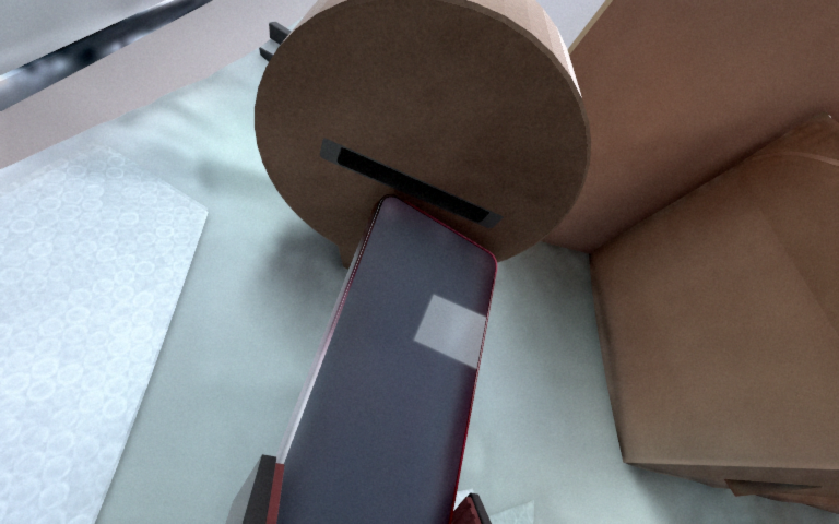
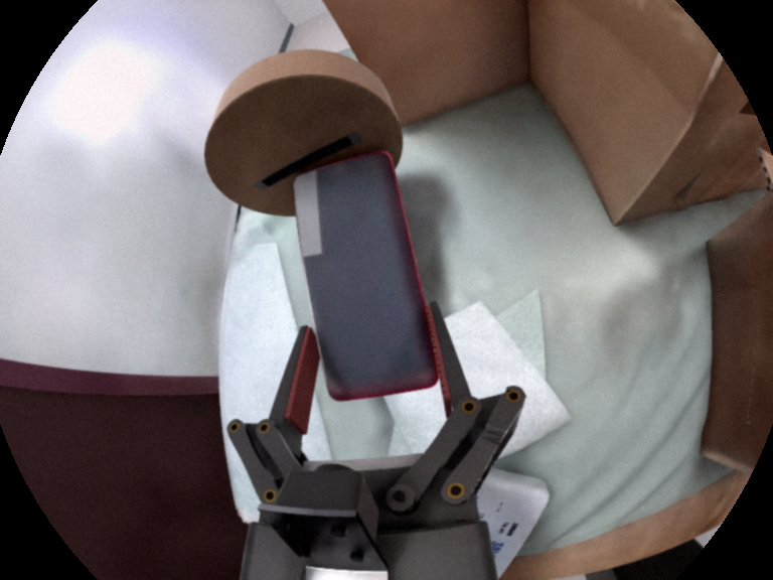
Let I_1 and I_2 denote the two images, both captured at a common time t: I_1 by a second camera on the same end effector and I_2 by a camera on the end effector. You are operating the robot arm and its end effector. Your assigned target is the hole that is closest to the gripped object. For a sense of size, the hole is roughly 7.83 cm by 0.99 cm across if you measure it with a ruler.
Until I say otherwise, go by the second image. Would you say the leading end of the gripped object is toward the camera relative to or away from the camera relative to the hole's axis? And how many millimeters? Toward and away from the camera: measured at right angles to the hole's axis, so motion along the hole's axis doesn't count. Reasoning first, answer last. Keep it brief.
The second image: leading end at [340, 164], hole at [304, 162]
The first image: leading end at [443, 227], hole at [416, 188]
Let g be the gap along the axis, d the offset away from the second image's camera, and s the offset to the right in the second image
s ≈ 27.0 mm
In the second image it looks 3.0 mm out along the axis: 0.72 g + 0.7 d - 0.06 s = 3.0
In the first image it looks 17.7 mm across the axis (right is positive): -0.69 d + 0.73 s = 17.7
Solving: g = 3.6 mm, d = 2.9 mm
Answer: away, 2.9 mm
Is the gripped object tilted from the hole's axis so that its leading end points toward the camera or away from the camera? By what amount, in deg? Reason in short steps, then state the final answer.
Leading end at [340, 164]
50 mm back along its center line: [350, 224]
If it were straight, that would be at [348, 218]
The difference has a component of 8.1 px away from the camera
At about 0.76 px/mm, that's 8.1 / 0.76 = 10.7 mm
Its back end leans asin(10.7 / 50) = 12° that way, so its leading end points toward the camera
Answer: toward, 12 degrees
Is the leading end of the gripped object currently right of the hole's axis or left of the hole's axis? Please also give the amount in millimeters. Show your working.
Leading end at [340, 164], hole at [304, 162]
Gap along the axis ≈ 3.8 mm
Pushed straight in, it lands at [339, 160]
Its miss has a component of 35.5 px right
Scale that way ≈ 1.32 px/mm
Offset = 35.5 / 1.32 = 26.9 mm
Answer: right, 26.9 mm
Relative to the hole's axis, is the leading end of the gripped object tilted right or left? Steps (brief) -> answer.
Leading end at [340, 164]
50 mm back along its center line: [350, 224]
If it were straight, that would be at [348, 218]
The difference has a component of 3.1 px right
At about 1.46 px/mm, that's 3.1 / 1.46 = 2.1 mm
Its back end leans asin(2.1 / 50) = 2° that way, so its leading end points left
Answer: left
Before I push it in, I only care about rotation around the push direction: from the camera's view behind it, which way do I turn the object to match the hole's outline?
Counterclockwise
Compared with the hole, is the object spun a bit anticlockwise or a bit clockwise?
clockwise
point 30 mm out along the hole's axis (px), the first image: [407, 236]
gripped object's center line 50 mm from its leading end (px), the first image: [418, 316]
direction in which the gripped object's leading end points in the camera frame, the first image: [0.26, -0.88, 0.40]
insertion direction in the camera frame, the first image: [0.12, -0.82, 0.56]
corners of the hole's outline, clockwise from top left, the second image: [260, 181], [347, 136], [353, 144], [268, 186]
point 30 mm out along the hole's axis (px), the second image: [305, 192]
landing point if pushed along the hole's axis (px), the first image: [443, 222]
